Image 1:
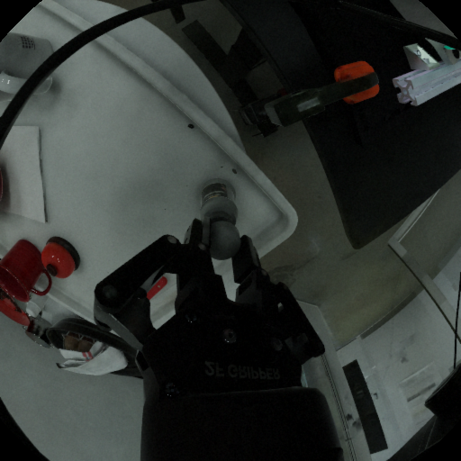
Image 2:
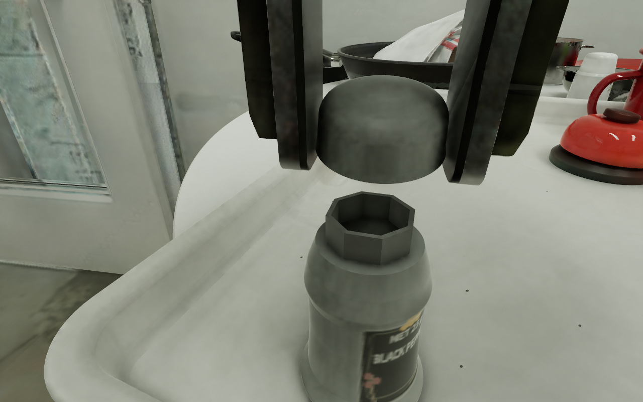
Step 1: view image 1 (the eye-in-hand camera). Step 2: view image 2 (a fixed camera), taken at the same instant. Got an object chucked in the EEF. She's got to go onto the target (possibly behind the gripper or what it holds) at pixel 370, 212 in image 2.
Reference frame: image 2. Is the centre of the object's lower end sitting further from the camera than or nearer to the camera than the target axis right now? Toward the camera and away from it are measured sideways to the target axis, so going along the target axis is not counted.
Nearer
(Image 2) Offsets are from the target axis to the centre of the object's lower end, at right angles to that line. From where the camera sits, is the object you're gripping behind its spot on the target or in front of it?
In front
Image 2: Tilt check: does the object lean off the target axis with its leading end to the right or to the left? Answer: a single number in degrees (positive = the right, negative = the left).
-1
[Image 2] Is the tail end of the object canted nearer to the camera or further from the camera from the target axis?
Nearer
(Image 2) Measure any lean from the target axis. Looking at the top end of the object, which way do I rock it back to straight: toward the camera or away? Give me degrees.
Away from the camera, 12°
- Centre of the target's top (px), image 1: (219, 227)
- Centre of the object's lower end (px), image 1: (220, 239)
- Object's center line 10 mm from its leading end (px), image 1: (222, 244)
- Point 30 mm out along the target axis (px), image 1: (221, 248)
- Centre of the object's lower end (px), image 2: (379, 144)
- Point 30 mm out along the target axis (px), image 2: (378, 102)
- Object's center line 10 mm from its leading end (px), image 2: (382, 105)
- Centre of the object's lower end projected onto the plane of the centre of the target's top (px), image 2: (374, 215)
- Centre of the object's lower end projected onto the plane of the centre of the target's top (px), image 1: (219, 225)
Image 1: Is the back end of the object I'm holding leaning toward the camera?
Yes.
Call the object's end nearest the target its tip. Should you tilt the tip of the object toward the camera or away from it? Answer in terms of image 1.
toward
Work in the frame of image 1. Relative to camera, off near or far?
Near
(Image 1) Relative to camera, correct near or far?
Far
